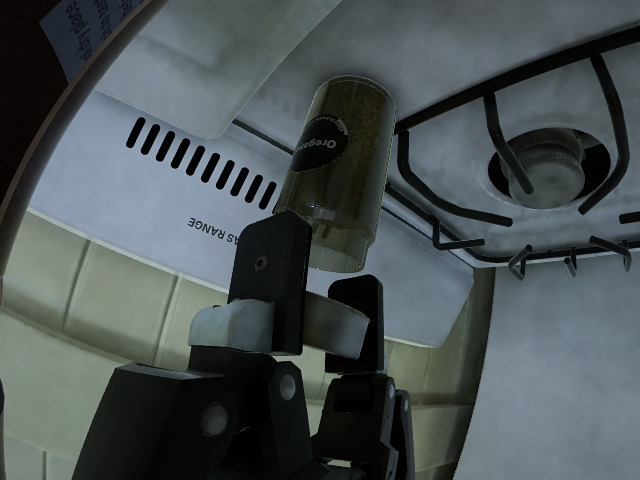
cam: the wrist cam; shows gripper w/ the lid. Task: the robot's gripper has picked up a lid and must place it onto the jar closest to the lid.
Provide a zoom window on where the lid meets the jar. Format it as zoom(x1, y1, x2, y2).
zoom(150, 140, 430, 420)
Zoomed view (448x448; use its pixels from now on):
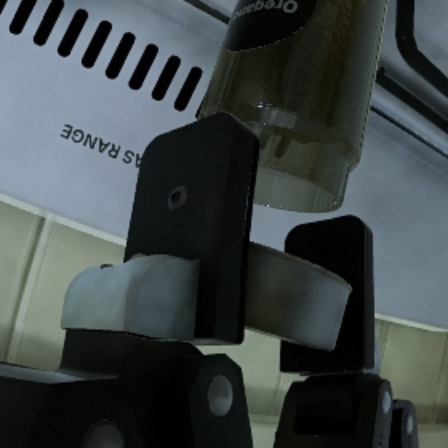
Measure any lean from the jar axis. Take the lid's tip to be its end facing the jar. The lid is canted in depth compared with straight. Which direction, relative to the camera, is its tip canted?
Away from the camera
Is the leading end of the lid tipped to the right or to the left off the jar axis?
right
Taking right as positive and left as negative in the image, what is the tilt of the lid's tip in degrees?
3°
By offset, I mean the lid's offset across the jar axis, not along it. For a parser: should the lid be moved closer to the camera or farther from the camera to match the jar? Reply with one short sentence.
It should be moved farther from the camera.
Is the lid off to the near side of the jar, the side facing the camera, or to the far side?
near
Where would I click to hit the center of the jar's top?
(265, 189)
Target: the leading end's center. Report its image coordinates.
(245, 260)
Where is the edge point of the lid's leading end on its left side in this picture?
(142, 226)
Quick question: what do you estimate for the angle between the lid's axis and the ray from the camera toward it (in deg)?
82 degrees
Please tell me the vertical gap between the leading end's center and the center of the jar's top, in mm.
21 mm
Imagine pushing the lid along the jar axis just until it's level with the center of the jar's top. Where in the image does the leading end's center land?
(270, 166)
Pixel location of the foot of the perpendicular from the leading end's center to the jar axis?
(245, 268)
